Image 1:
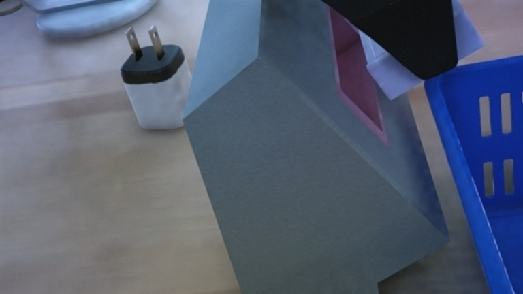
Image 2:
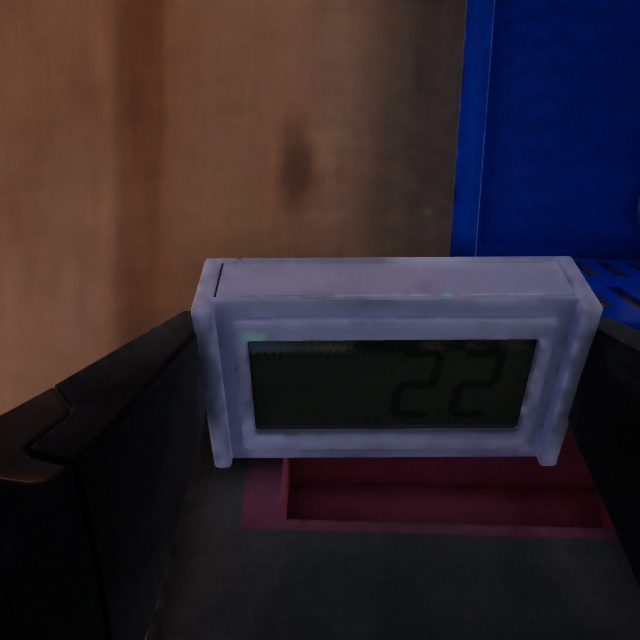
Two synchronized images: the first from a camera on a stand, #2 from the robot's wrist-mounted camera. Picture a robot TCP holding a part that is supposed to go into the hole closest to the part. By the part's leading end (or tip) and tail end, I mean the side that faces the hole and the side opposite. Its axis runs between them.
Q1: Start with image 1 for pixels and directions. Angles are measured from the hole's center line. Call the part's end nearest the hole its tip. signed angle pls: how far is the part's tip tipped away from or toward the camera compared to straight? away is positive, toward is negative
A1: -4°
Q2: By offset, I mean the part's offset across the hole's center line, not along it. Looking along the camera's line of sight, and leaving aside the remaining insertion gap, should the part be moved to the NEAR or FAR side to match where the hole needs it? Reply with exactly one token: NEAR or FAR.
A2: NEAR
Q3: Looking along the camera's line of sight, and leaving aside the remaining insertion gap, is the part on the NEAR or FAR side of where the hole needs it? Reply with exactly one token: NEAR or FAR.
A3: FAR
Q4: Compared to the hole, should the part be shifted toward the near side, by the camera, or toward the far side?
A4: Toward the near side, 14.6 mm.
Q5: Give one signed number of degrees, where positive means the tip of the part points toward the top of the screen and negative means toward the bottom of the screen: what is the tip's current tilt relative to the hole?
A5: 6
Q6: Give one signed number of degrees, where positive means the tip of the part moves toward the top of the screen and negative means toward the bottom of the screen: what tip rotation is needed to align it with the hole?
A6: -6
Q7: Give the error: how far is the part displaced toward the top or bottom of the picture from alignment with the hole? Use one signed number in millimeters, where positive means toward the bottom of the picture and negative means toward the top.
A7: -1.9 mm
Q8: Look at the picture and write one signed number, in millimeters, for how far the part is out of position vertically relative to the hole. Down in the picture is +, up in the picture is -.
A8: -1.9 mm
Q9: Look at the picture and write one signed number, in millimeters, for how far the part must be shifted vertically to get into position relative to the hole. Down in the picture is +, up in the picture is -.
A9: +1.9 mm
